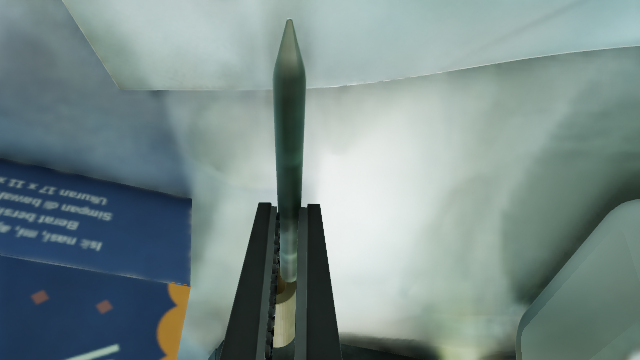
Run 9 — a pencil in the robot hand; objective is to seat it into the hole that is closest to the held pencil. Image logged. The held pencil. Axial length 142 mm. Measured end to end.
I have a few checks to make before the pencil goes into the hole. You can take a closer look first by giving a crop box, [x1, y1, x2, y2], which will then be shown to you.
[240, 220, 340, 320]
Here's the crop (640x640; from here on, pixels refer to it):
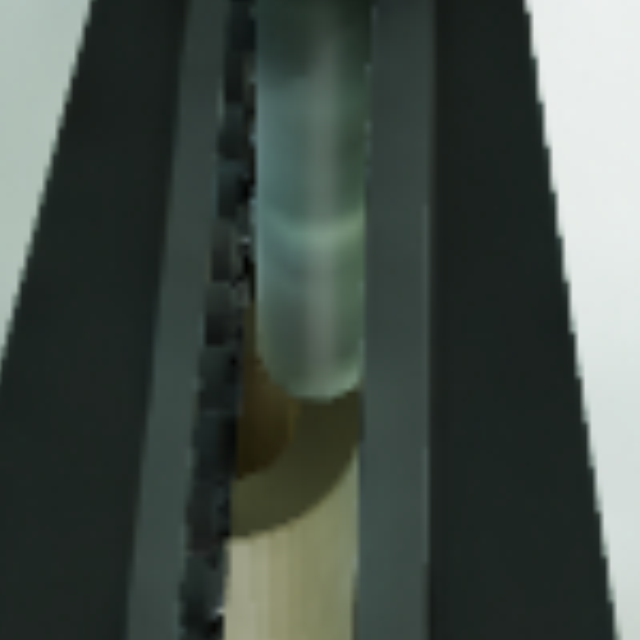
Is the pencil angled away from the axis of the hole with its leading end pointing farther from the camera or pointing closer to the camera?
farther
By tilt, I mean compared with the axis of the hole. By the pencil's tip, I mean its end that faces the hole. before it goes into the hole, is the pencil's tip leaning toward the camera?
no
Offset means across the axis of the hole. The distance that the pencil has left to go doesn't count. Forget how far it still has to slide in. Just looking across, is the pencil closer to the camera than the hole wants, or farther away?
farther away
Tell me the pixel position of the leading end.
[316, 351]
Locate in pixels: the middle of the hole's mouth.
[225, 415]
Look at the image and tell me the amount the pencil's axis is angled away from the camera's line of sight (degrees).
22 degrees
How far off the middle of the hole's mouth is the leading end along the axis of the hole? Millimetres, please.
1 mm
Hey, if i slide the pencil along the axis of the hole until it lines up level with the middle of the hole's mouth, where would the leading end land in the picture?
[316, 357]
